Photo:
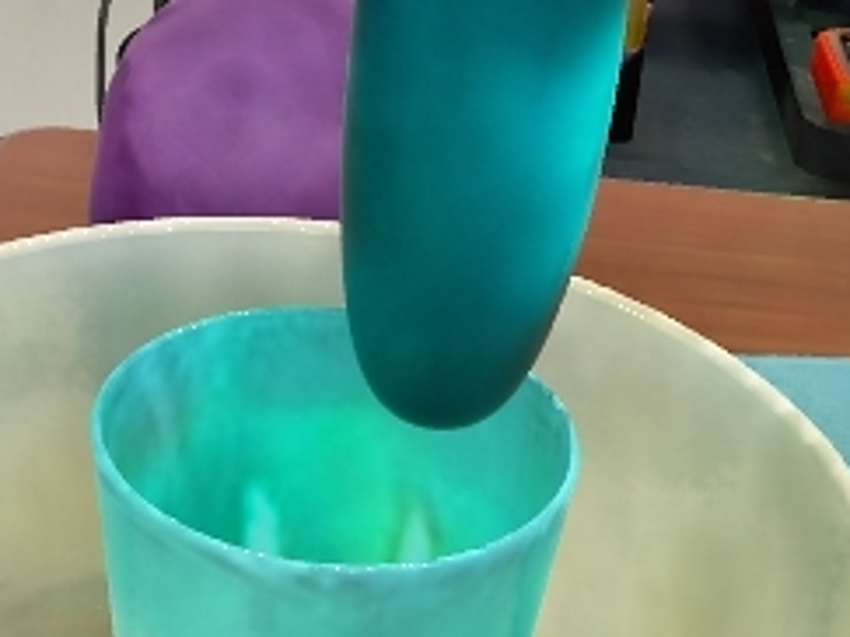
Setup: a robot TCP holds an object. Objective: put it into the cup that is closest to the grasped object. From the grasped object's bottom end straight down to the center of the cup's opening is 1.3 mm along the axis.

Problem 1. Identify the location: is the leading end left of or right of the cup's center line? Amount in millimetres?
Right, 9.4 mm

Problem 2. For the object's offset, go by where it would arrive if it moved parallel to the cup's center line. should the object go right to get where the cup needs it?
no

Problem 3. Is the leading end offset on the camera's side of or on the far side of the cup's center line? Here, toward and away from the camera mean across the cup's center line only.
Far side

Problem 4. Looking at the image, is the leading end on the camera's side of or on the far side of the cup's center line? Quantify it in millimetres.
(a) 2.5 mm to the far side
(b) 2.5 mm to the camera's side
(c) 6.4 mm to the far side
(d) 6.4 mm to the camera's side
a

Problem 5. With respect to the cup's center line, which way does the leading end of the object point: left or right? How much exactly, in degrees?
Left, 1°

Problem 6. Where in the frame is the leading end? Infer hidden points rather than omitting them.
[434, 412]

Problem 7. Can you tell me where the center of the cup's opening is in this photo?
[337, 426]

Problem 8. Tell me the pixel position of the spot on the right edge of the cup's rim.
[570, 451]

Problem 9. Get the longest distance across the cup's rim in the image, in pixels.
468 px

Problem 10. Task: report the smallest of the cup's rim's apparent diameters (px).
251 px

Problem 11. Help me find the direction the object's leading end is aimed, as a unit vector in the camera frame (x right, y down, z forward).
[-0.10, 0.77, 0.63]

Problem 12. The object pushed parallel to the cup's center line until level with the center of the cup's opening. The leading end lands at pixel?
[432, 423]
